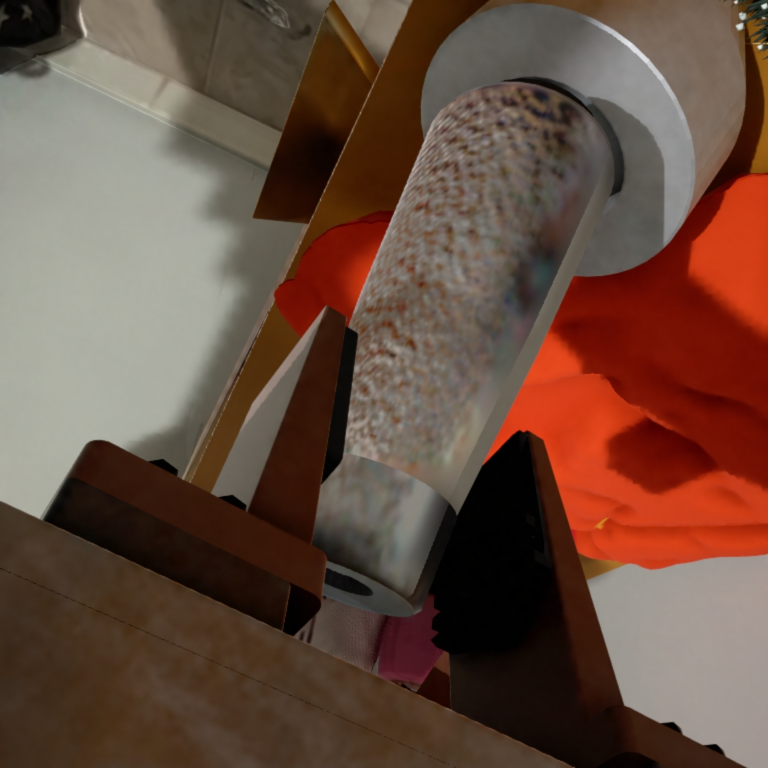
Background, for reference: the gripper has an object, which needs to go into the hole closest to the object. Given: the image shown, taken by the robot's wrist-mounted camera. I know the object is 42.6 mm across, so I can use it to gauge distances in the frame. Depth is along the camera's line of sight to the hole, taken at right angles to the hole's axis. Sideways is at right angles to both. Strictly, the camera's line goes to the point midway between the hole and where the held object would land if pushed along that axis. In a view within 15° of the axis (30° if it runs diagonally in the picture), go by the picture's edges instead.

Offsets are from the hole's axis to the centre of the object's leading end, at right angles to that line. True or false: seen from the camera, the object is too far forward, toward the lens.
True

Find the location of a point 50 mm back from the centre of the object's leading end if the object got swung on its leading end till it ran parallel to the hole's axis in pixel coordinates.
[409, 265]

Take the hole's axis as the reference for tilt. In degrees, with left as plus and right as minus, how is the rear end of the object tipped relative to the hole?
-14°

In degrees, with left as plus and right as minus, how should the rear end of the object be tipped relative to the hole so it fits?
+14°

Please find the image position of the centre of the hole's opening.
[544, 157]

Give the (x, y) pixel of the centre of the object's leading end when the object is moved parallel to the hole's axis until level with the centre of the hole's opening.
[592, 68]

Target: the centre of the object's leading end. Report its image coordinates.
[530, 135]

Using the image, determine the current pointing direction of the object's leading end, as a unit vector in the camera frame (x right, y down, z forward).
[0.37, -0.82, 0.44]
